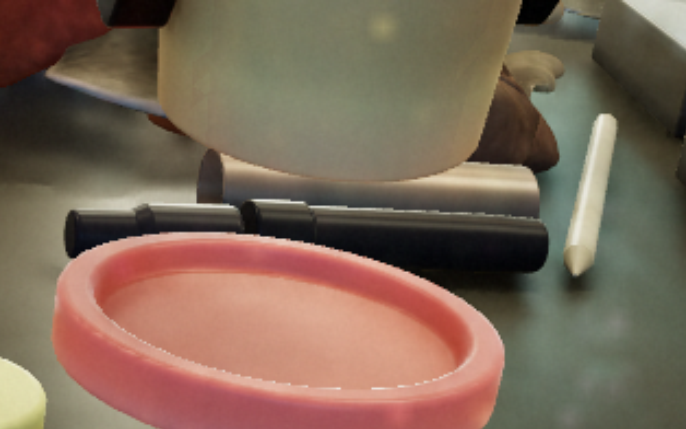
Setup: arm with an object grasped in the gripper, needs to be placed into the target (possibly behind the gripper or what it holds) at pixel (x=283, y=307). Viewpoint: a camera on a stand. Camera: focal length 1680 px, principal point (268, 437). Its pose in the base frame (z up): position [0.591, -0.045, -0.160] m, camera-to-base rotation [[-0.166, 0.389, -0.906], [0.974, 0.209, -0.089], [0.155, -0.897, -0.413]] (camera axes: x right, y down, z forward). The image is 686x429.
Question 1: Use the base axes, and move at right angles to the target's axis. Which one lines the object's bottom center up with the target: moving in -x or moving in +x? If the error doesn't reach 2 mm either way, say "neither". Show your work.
Move right ≈ -0.3 mm, along [-0.10, 0.99, 0.00]
Move away from the camera ≈ -2.6 mm, along [-0.99, -0.10, 0.00]
x: -0.3 × -0.1 + -2.6 × -0.99 = 2.6 mm
Answer: +x
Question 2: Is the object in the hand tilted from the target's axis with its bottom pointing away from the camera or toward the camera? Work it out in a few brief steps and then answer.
If it were straight, the object would be seen about 77° from end-on
It's seen about 68° from end-on
Its upper end leans 77 - 68 = 9° toward the camera, so its bottom points away from the camera
Answer: away
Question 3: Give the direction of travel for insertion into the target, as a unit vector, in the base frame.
[0.00, 0.00, -1.00]
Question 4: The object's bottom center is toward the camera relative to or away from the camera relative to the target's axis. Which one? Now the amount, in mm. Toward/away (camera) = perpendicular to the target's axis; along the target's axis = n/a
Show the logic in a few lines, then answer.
Bottom at (318, 114), target at (283, 307)
Gap along the axis ≈ 23.0 mm
Pushed straight in, it lands at (287, 300)
Its miss has a component of 7.5 px away from the camera
Scale that way ≈ 2.83 px/mm
Offset = 7.5 / 2.83 = 2.7 mm
Answer: away, 2.7 mm
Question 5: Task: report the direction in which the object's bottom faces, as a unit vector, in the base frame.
[-0.14, 0.00, -0.99]
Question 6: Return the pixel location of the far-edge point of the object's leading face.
(327, 59)
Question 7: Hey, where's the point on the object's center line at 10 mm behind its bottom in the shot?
(331, 31)
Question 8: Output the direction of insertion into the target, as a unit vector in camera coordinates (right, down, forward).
[-0.16, 0.90, 0.41]
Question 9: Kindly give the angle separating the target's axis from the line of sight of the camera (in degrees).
70°
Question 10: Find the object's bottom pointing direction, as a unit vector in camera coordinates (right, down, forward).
[-0.13, 0.83, 0.54]
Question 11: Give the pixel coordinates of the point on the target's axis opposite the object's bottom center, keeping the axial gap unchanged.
(315, 119)
